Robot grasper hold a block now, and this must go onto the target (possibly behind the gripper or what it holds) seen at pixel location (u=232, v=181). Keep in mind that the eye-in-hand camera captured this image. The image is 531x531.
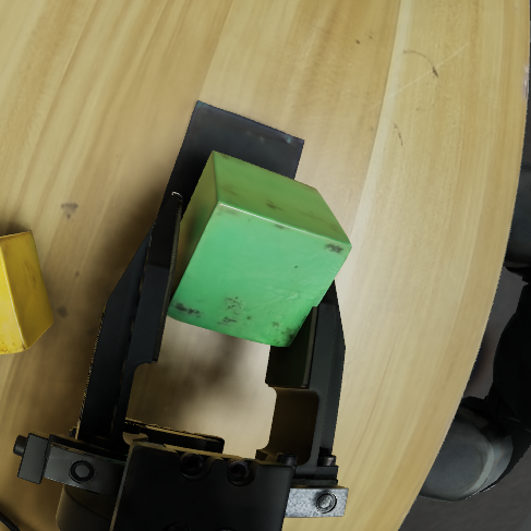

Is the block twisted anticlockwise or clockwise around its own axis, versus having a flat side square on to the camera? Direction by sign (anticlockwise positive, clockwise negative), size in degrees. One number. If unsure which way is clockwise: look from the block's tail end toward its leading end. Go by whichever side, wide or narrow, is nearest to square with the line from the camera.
-35

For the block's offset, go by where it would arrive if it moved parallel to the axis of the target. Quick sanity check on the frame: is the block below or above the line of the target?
Below

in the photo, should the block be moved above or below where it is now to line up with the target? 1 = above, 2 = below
1

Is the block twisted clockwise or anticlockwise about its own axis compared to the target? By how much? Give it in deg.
clockwise, 3°

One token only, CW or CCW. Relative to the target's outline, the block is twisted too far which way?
CW

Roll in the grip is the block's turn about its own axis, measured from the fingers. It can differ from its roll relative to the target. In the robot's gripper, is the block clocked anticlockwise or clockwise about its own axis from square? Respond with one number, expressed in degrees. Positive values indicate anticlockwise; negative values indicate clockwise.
-3

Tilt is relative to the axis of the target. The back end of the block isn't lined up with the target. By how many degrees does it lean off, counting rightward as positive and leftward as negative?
-3°

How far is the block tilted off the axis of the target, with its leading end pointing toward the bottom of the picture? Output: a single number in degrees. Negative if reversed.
-25

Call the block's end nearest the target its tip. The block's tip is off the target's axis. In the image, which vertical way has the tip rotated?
Up

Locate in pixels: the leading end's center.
(243, 218)

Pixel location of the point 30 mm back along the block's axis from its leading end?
(253, 266)

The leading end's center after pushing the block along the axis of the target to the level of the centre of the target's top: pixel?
(231, 216)
